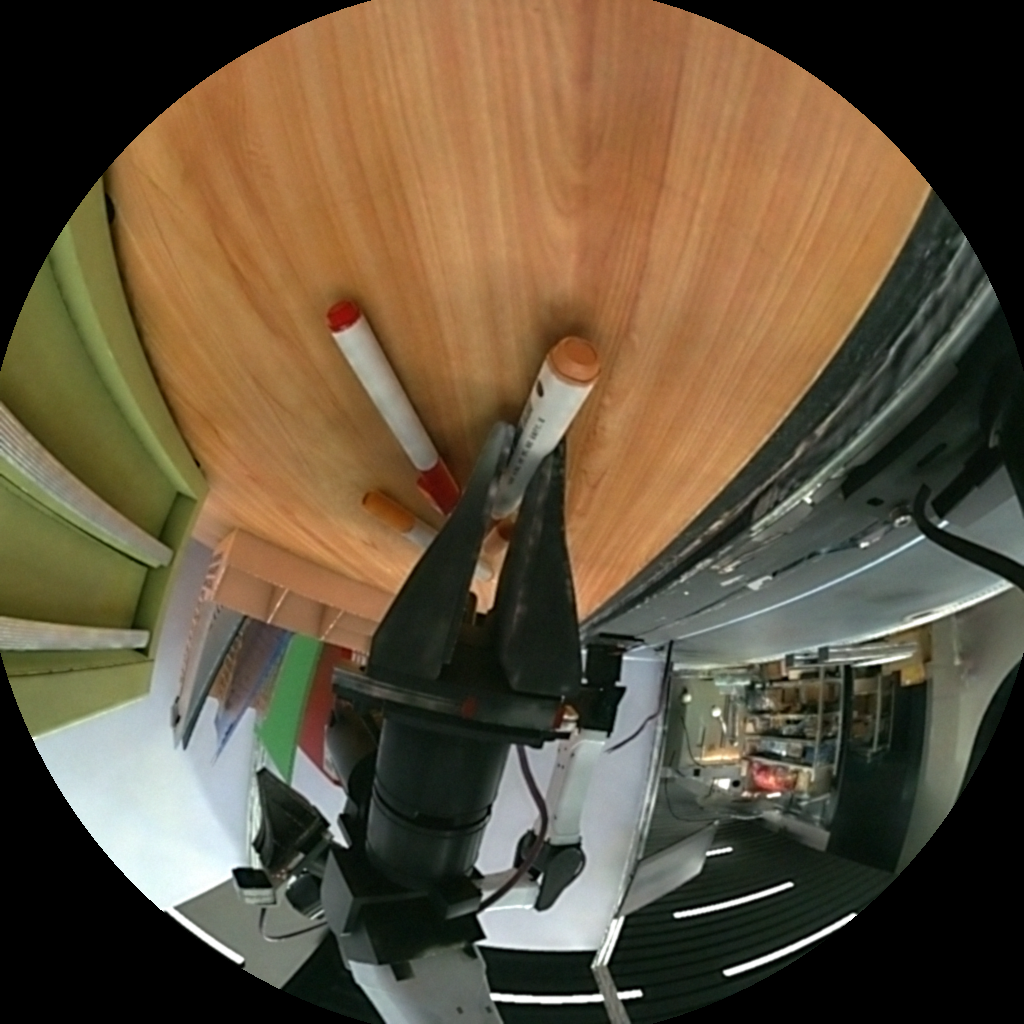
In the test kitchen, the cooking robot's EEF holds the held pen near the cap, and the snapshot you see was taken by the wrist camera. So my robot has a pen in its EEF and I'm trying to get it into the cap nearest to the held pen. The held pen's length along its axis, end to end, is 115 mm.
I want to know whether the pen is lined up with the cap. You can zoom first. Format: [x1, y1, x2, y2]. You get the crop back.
[450, 470, 550, 570]
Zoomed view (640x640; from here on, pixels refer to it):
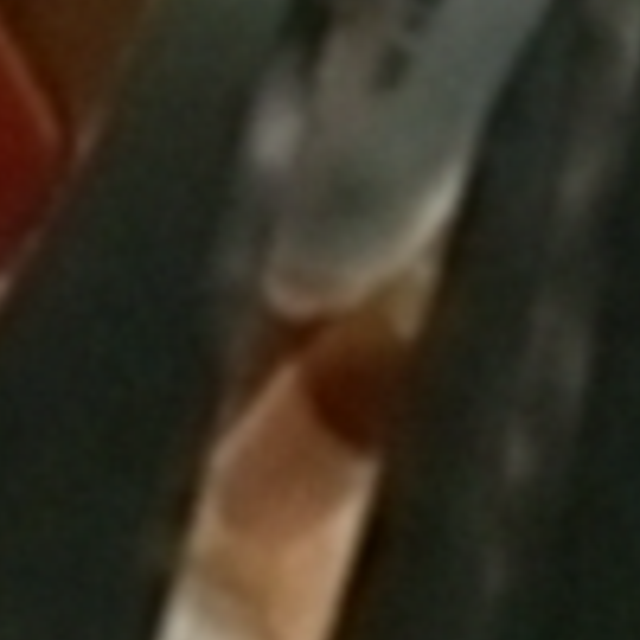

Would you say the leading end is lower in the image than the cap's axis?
No

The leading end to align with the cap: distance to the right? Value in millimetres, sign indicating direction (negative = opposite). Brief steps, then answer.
Leading end at [284, 309], cap at [370, 387]
Gap along the axis ≈ 8.3 mm
Pushed straight in, it lands at [256, 345]
Its miss has a component of 115.0 px to the left
Scale that way ≈ 12.01 px/mm
Offset = 115.0 / 12.01 = 9.6 mm
Final answer: 9.6

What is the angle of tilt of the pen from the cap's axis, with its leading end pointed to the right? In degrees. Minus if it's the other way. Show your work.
Leading end at [284, 309]
50 mm back along its center line: [425, 35]
If it were straight, that would be at [521, 11]
The difference has a component of 95.6 px to the left
At about 16.47 px/mm, that's 95.6 / 16.47 = 5.8 mm
Its rear end leans asin(5.8 / 50) = 7° that way, so its leading end points to the right
Final answer: 7

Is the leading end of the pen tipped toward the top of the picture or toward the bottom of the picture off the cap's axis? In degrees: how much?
Up, 3°

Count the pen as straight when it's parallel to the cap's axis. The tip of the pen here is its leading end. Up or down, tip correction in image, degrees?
Down 3°
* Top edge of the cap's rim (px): [370, 324]
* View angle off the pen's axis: 21°
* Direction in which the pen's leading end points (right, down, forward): [-0.20, 0.33, 0.92]
